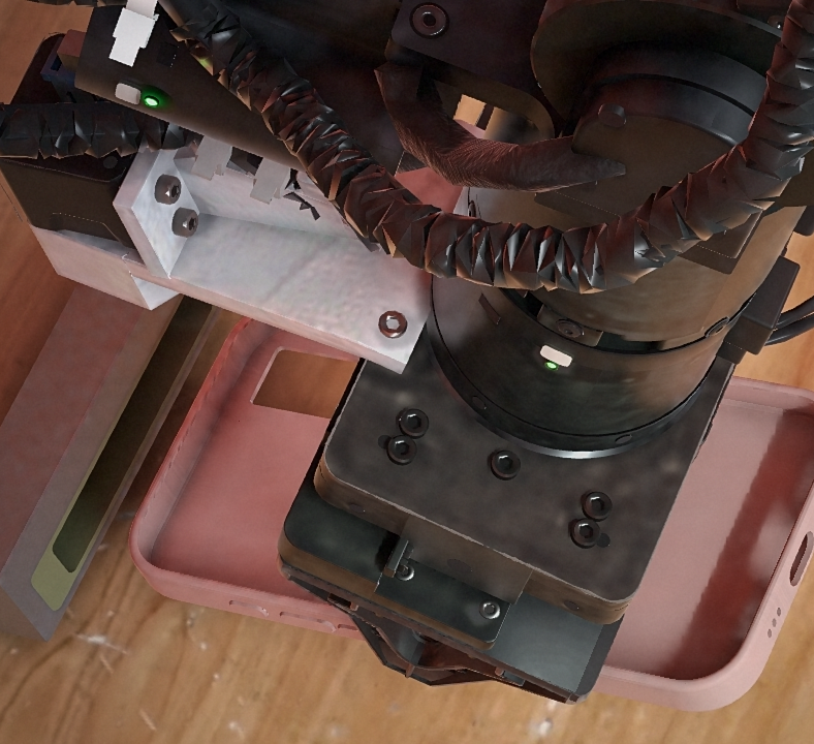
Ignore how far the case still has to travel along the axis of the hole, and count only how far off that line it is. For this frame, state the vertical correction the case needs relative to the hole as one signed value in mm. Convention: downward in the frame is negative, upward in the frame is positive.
+0.8 mm

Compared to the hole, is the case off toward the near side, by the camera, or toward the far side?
Toward the near side, 4.6 mm.
